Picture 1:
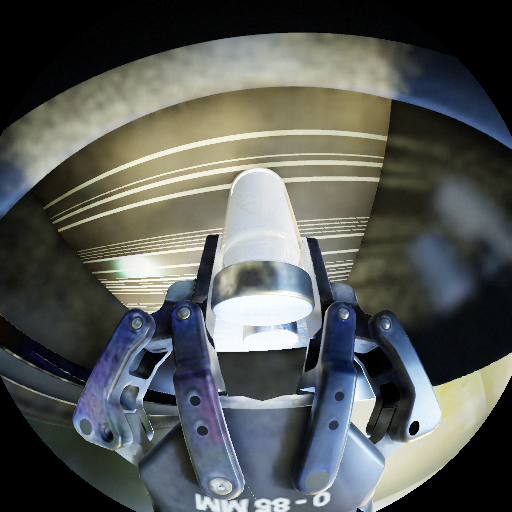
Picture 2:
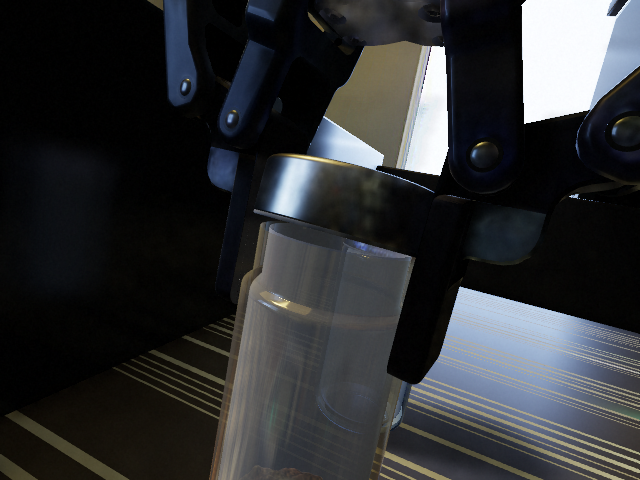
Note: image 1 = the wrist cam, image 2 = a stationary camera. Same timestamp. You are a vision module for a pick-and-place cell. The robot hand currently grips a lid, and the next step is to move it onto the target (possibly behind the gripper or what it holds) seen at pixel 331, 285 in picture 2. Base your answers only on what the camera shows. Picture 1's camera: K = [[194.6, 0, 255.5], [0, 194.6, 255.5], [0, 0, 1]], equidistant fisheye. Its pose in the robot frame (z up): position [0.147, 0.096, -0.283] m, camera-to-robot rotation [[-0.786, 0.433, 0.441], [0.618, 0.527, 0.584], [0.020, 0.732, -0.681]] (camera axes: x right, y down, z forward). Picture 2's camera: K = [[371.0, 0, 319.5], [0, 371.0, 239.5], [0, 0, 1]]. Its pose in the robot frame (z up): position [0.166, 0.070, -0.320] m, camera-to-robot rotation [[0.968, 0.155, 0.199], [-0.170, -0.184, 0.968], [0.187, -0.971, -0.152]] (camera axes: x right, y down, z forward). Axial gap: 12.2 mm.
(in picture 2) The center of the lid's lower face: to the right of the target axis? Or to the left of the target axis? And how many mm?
0.4 mm right
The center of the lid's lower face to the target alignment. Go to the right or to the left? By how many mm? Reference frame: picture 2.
0.4 mm left
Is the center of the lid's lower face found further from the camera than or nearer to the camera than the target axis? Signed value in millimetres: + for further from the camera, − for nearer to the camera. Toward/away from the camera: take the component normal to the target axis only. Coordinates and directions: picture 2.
-0.2
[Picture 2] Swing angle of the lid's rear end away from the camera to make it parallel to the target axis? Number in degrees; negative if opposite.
-8
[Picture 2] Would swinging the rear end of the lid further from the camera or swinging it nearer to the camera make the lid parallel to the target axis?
Nearer
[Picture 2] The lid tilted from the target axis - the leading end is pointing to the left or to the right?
Left
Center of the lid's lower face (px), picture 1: (262, 285)
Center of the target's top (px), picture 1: (262, 264)
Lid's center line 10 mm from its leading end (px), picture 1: (262, 306)
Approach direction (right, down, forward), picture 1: [-0.02, -0.73, 0.68]
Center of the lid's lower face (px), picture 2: (342, 237)
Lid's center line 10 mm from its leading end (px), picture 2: (353, 197)
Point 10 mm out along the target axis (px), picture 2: (339, 245)
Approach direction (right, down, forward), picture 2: [-0.19, 0.97, 0.15]
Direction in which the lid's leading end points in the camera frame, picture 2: [-0.27, 0.96, 0.02]
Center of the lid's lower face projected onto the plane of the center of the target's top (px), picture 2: (332, 285)
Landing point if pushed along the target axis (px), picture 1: (261, 265)
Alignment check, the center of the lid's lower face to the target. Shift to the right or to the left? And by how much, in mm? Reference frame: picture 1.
0.5 mm right
